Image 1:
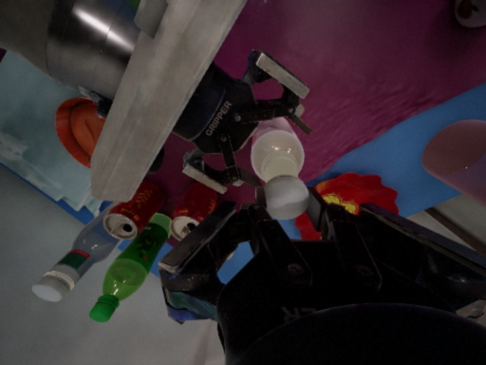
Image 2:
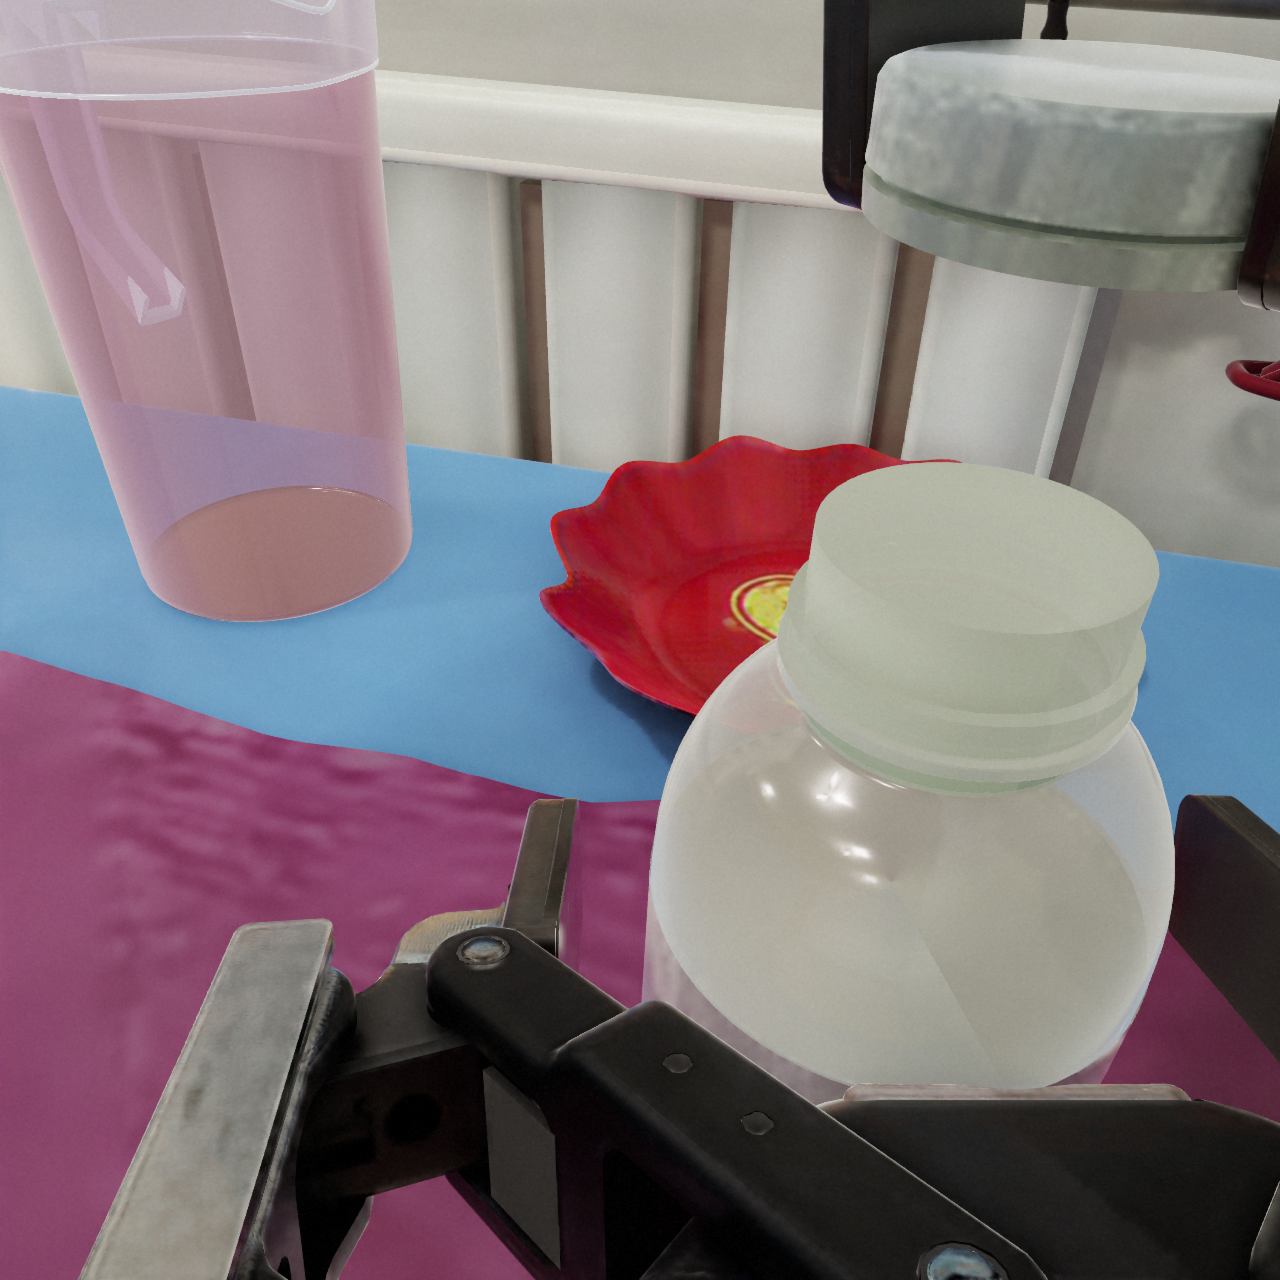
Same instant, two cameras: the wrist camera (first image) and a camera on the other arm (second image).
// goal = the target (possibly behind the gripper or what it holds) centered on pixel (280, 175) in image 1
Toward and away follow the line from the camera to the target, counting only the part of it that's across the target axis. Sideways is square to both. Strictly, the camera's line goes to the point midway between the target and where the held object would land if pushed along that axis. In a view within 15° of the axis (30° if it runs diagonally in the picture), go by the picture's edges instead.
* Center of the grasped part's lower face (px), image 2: [1083, 219]
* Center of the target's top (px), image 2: [981, 537]
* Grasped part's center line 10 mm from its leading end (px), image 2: [1114, 95]
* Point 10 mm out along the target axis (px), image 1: [282, 179]
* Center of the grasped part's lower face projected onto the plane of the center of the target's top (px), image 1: [279, 178]
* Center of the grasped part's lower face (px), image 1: [284, 194]
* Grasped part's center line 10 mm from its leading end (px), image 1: [285, 200]
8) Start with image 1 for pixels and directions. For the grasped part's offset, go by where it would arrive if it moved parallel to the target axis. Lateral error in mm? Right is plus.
-1.6 mm
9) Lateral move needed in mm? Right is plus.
1.6 mm
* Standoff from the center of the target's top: 31.8 mm
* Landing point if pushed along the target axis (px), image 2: [1006, 529]
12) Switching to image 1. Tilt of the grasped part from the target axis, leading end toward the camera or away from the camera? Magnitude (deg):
Away, 0.1°
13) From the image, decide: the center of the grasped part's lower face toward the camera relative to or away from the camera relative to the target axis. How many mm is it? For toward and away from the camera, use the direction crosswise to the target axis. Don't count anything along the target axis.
Away, 3.1 mm
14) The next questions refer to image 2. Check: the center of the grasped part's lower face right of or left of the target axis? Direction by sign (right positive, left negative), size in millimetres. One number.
2.3
